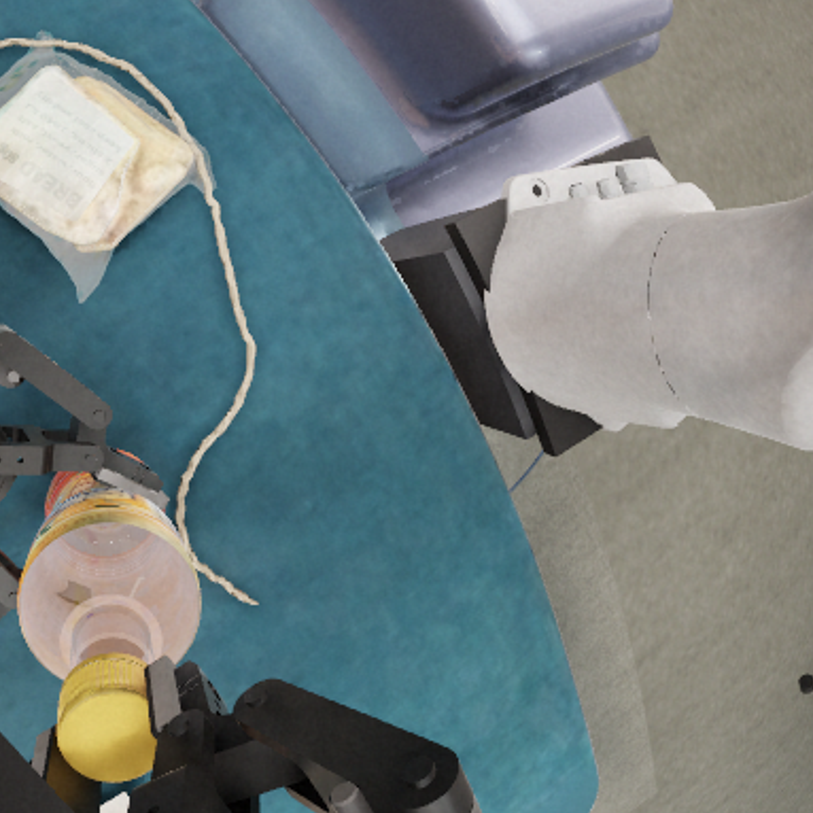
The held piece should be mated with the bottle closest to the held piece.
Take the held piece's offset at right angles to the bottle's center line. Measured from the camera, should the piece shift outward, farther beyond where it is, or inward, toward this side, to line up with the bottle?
Inward
